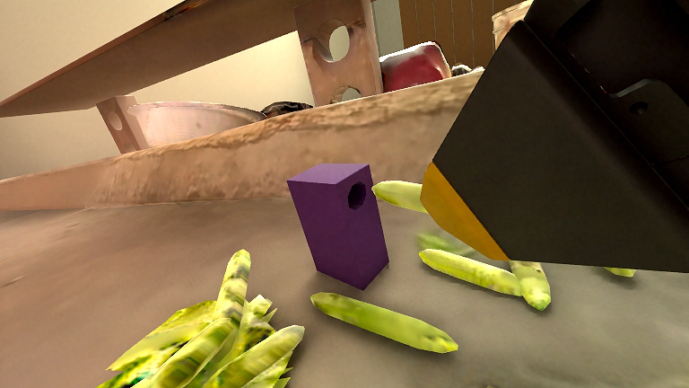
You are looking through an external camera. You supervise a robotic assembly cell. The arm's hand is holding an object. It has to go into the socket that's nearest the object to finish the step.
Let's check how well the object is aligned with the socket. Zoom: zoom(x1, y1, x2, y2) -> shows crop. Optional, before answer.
zoom(320, 130, 430, 240)
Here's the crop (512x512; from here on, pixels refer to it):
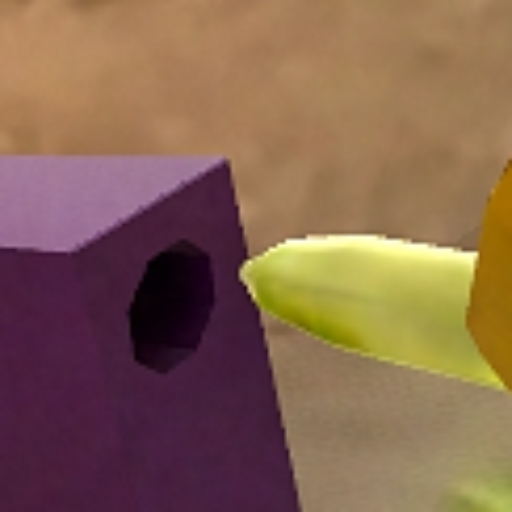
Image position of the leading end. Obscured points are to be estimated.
[244, 269]
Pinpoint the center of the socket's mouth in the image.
[173, 306]
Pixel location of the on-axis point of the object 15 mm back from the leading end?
[358, 293]
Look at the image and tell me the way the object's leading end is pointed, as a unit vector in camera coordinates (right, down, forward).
[-0.76, -0.19, 0.62]
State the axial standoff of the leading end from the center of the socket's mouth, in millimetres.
11.1 mm
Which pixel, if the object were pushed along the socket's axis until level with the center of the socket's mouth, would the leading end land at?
[171, 263]
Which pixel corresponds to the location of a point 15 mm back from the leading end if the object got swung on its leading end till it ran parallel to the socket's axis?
[356, 279]
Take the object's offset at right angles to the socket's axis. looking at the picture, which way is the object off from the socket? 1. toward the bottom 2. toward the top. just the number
2
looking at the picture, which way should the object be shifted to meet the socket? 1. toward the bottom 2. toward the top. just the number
1
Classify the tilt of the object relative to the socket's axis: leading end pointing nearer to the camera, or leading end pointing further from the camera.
Nearer
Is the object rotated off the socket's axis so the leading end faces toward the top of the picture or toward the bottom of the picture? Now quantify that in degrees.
Up, 6°
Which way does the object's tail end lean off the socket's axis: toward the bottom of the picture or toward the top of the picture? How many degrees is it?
Down, 6°
